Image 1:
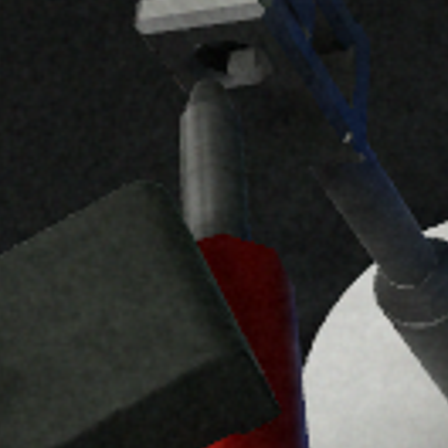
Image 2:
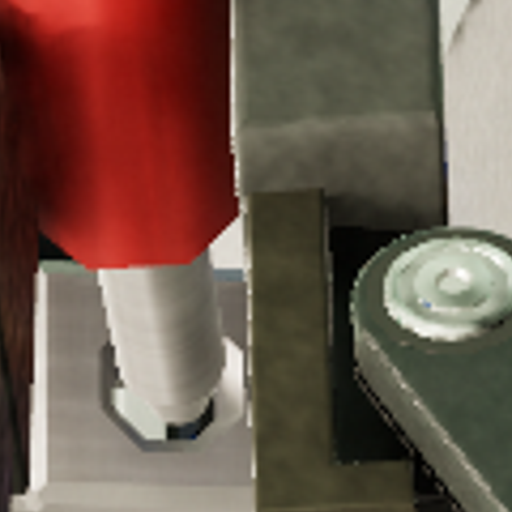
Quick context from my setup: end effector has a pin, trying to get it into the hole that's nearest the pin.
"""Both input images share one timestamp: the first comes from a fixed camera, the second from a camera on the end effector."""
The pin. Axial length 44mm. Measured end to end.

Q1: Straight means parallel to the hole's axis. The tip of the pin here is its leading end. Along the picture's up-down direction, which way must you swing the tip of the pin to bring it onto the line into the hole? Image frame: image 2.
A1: Upward
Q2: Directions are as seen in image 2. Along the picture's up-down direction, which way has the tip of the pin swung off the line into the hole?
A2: Downward
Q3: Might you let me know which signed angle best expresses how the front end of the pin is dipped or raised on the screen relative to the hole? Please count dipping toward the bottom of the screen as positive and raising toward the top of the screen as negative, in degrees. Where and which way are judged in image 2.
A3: +13.2°
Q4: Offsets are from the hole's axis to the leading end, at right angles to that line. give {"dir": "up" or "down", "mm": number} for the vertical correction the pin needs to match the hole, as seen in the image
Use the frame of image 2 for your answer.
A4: {"dir": "up", "mm": 1.5}
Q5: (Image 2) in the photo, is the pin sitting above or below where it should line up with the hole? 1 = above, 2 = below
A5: 2
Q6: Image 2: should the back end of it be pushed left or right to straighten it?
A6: right
